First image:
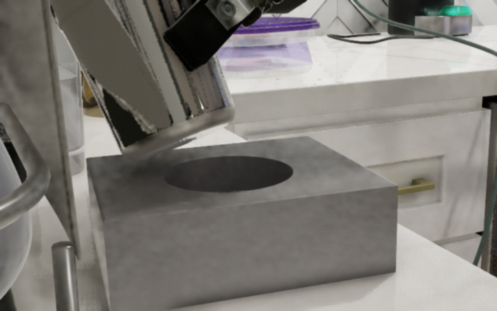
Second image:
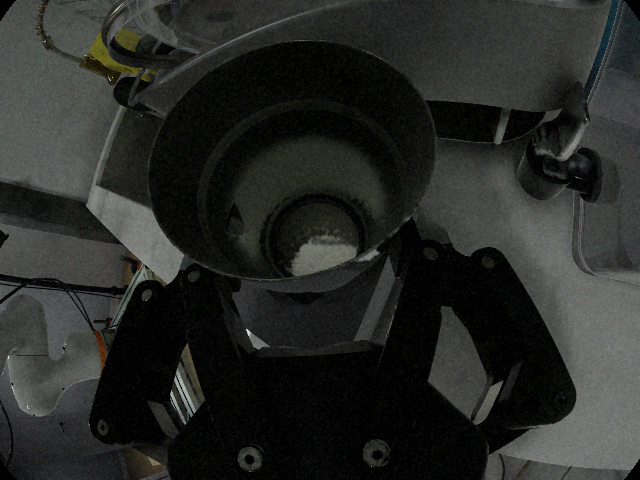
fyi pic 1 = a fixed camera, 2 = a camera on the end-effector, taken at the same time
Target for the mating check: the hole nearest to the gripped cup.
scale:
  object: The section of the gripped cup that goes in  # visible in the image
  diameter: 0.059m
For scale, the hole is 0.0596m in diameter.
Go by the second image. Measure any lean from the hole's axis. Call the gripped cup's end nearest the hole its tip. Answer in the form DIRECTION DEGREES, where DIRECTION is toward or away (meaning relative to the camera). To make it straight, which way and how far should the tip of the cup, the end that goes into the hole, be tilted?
toward 22.3
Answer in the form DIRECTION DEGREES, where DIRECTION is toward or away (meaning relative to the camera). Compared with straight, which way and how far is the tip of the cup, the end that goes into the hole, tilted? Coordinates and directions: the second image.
away 22.3
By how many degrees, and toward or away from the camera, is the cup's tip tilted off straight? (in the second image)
22.3 degrees, away from the camera.
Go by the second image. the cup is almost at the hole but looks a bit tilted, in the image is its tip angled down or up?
its tip is angled down.
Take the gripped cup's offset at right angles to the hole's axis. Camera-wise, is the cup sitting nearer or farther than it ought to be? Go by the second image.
nearer
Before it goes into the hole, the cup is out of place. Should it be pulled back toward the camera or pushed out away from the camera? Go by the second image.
Pushed out
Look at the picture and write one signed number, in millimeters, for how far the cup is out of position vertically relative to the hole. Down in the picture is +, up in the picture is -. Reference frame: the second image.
-13.1 mm
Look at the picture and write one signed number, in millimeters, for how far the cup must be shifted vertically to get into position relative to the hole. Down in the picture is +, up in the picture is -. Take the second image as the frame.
+13.1 mm
